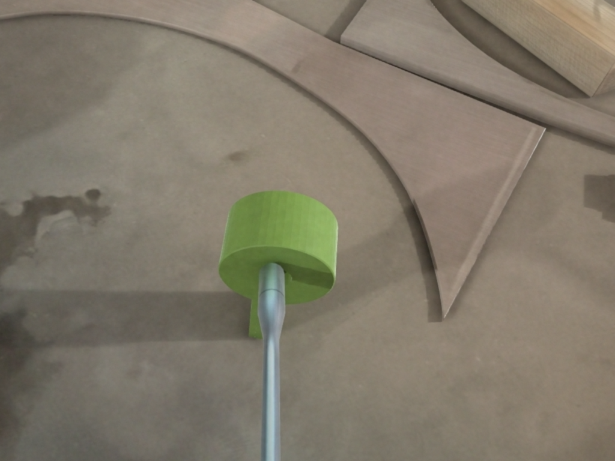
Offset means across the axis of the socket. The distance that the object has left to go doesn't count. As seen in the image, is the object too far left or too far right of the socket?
Too far left
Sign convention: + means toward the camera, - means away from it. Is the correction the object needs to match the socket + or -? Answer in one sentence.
The correction is -.
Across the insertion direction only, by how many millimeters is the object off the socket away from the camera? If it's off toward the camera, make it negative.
-12.1 mm
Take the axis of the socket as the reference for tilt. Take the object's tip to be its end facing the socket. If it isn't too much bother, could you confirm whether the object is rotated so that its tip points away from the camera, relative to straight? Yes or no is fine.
Yes
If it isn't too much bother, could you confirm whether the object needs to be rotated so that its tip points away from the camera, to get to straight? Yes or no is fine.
No
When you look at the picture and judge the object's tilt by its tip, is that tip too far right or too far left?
The tip is too far left.
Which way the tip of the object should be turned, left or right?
It should be turned to the right.
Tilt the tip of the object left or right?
Right
